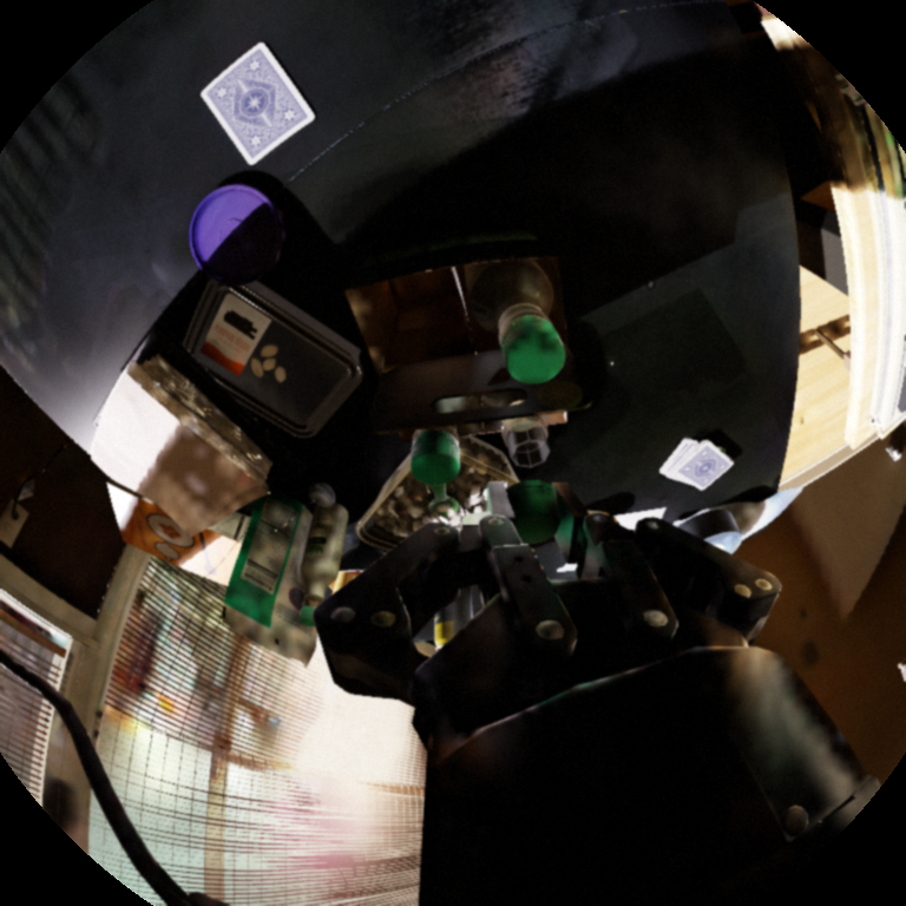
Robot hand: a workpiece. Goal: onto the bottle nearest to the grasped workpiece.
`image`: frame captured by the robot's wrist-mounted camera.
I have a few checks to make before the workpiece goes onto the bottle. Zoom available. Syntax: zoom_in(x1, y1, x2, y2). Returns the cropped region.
zoom_in(480, 410, 630, 560)
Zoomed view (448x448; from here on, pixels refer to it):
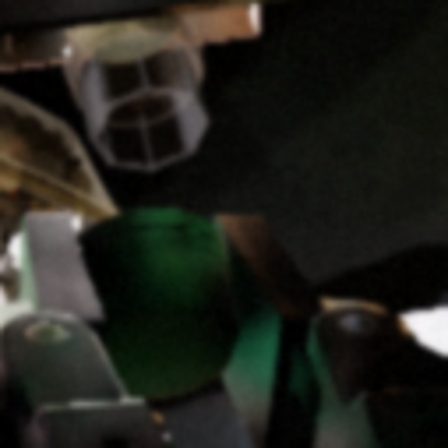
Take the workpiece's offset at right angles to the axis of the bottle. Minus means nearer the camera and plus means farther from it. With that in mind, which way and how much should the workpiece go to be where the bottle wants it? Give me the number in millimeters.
+1.7 mm
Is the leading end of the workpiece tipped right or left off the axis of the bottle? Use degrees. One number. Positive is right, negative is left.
2
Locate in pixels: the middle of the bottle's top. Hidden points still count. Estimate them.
(148, 130)
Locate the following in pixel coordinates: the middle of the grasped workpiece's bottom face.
(144, 260)
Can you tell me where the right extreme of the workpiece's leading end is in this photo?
(224, 245)
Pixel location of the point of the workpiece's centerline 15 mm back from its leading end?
(156, 341)
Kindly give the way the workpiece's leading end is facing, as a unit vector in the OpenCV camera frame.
[0.01, -0.71, 0.70]
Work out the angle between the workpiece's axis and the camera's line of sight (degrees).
53°
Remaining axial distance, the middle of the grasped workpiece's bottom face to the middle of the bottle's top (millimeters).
28.3 mm
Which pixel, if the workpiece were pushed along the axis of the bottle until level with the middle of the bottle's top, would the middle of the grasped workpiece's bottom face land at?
(119, 129)
